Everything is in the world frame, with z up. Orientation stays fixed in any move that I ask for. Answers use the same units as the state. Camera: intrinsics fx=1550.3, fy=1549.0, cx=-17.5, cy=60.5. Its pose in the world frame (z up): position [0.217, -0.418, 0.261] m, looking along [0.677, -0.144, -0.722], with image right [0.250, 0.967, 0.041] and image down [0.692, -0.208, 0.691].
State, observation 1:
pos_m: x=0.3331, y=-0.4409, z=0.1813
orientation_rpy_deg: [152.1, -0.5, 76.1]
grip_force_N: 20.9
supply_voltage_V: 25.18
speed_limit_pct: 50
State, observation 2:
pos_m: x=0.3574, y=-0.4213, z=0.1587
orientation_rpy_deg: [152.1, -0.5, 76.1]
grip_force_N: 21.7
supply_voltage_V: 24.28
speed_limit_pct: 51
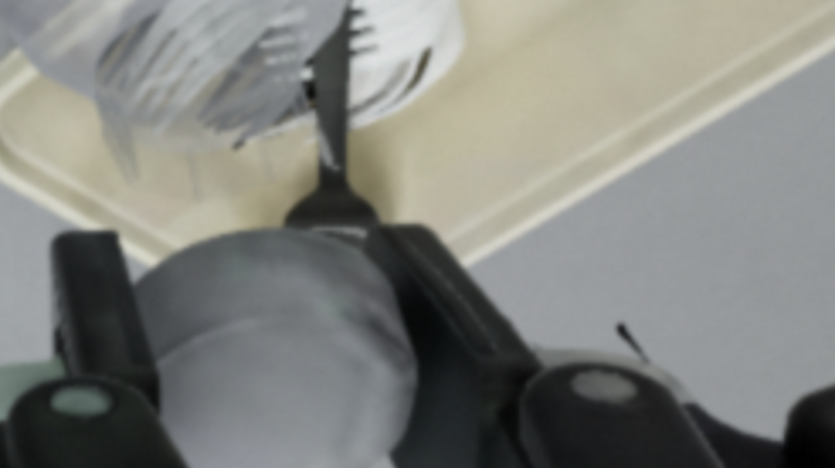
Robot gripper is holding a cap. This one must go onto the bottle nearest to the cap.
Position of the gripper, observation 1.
x=0.3331, y=-0.4409, z=0.1813

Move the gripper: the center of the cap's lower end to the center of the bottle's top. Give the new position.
x=0.3542, y=-0.4217, z=0.1343
